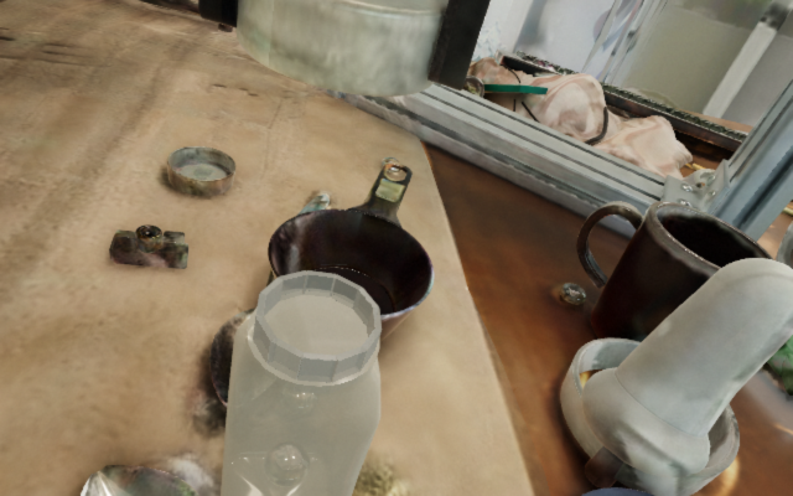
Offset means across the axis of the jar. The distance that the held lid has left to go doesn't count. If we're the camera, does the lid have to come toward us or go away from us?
toward us

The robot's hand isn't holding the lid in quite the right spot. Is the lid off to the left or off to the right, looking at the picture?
It's off to the left.
